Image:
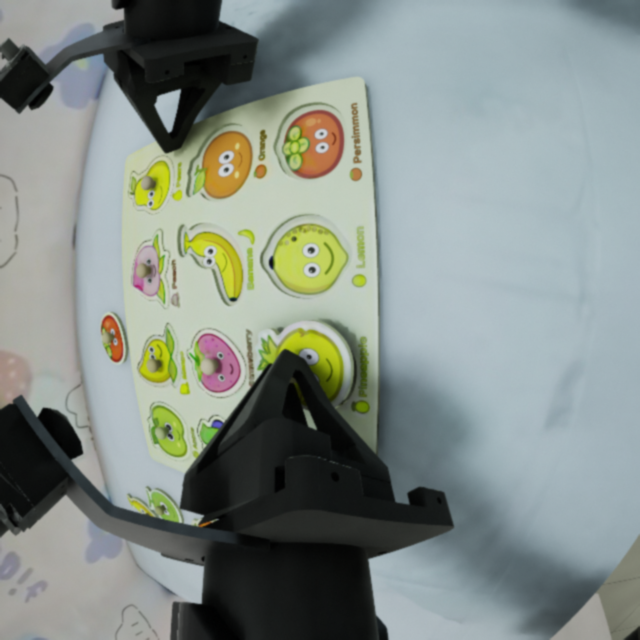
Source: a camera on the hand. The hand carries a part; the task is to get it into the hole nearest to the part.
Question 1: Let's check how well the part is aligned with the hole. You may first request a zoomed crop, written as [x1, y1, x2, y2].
[230, 270, 430, 470]
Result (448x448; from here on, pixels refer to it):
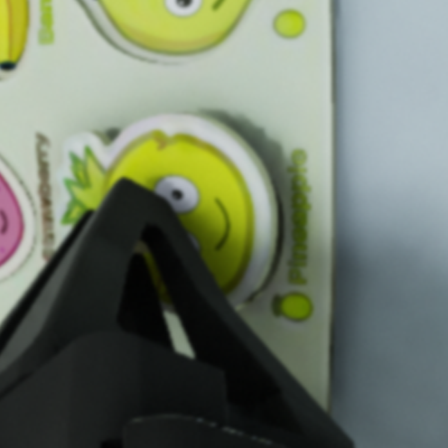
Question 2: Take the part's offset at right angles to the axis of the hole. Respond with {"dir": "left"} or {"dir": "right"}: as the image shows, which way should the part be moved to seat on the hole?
{"dir": "left"}
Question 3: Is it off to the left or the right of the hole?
right
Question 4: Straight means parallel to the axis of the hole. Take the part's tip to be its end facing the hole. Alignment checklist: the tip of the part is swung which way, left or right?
right
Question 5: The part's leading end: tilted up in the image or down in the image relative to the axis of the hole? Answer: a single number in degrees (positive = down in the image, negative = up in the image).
+2
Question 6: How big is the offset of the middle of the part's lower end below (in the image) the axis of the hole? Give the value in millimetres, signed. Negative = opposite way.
-6.5
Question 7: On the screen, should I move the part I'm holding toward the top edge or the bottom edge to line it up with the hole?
bottom
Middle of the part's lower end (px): (160, 214)
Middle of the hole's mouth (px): (167, 223)
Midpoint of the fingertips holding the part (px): (125, 206)
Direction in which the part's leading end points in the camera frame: [0.49, -0.10, 0.87]
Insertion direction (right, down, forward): [0.36, -0.13, 0.93]
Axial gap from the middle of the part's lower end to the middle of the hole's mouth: 12.7 mm
